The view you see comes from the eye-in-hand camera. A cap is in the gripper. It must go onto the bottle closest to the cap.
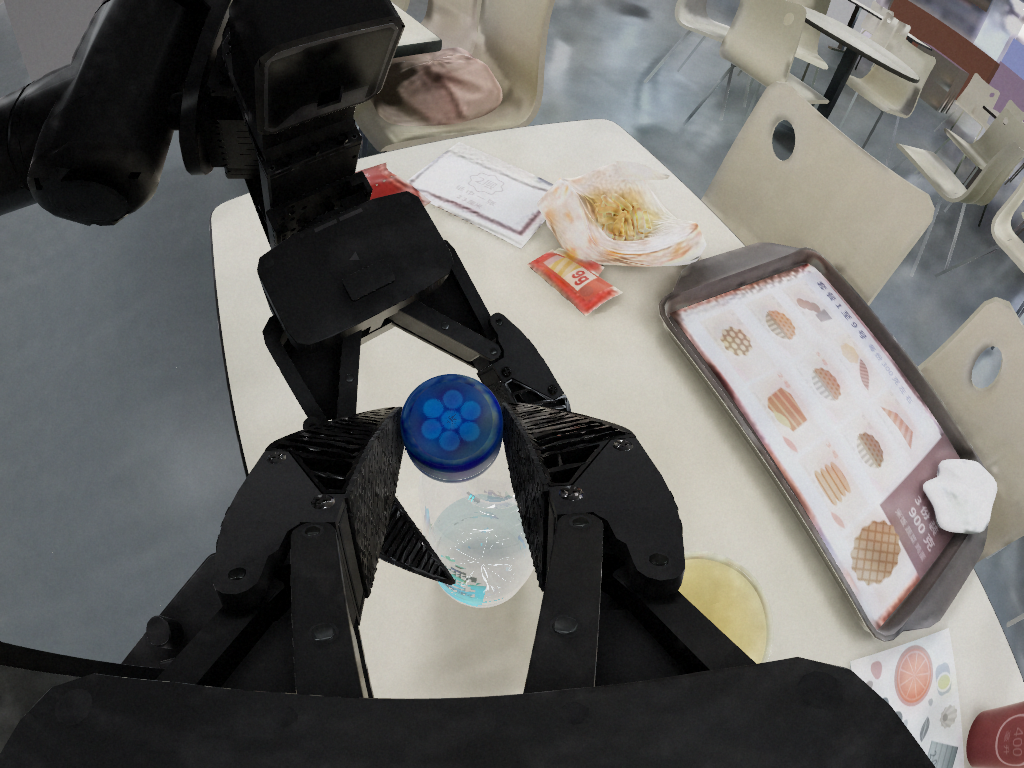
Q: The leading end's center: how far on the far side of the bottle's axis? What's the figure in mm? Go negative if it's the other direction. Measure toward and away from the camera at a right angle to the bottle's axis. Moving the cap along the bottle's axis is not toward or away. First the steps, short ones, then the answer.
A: Leading end at (453,435), bottle at (496,450)
Gap along the axis ≈ 10.9 mm
Pushed straight on, it lands at (453,449)
Its miss has a component of 1.4 px toward the camera
Scale that way ≈ 2.69 px/mm
Offset = 1.4 / 2.69 = 0.5 mm
Answer: -0.5
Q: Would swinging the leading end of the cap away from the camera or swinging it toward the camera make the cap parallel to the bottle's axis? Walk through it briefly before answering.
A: Leading end at (453,435)
10 mm back along its center line: (452,426)
If it were straight, that would be at (452,421)
The difference has a component of 4.9 px toward the camera
At about 2.96 px/mm, that's 4.9 / 2.96 = 1.7 mm
Its upper end leans asin(1.7 / 10) = 10° that way, so its leading end points away from the camera
Answer: toward
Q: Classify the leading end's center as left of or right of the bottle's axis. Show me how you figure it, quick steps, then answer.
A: Leading end at (453,435), bottle at (496,450)
Gap along the axis ≈ 10.9 mm
Pushed straight on, it lands at (453,449)
Its miss has a component of 42.9 px left
Scale that way ≈ 2.95 px/mm
Offset = 42.9 / 2.95 = 14.5 mm
Answer: left
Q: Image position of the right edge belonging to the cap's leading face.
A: (502,438)
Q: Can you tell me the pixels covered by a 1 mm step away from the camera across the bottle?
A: 2.7
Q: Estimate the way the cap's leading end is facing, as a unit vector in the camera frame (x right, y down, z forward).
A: [-0.07, 0.38, 0.92]
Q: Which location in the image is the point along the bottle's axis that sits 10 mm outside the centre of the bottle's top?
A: (498,437)
